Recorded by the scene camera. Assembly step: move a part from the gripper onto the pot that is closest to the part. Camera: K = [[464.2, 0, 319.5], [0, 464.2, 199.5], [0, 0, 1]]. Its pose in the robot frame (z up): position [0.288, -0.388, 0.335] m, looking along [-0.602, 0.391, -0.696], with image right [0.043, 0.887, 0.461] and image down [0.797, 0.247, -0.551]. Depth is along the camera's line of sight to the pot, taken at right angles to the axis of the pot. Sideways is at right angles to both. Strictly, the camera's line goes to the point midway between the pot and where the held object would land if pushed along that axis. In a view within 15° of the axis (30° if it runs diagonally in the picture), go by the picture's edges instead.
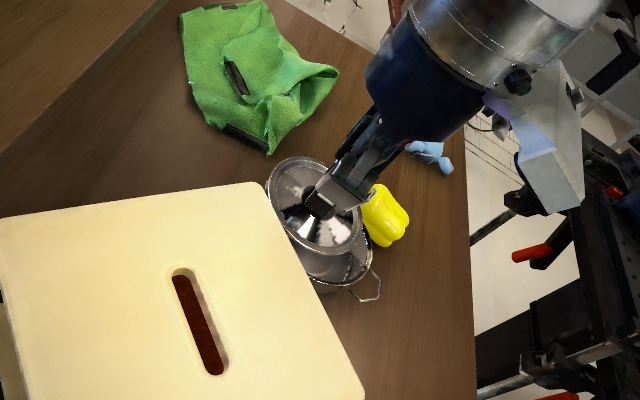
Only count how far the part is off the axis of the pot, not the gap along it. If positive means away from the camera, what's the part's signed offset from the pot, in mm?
+4.9 mm
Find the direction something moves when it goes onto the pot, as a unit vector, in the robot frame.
[0.00, 0.00, -1.00]
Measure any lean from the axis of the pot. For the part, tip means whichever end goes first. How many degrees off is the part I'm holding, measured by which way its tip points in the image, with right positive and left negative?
-6°
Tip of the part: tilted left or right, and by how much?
Left by 6°
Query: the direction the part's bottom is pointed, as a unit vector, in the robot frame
[-0.05, -0.09, -0.99]
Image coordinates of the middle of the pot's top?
(325, 234)
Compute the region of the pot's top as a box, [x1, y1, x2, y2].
[274, 188, 372, 286]
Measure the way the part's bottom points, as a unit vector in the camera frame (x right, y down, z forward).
[-0.54, 0.48, 0.69]
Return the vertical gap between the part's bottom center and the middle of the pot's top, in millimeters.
15.0 mm
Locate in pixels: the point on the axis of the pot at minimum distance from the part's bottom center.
(333, 226)
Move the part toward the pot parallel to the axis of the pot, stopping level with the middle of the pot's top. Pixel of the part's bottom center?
(308, 214)
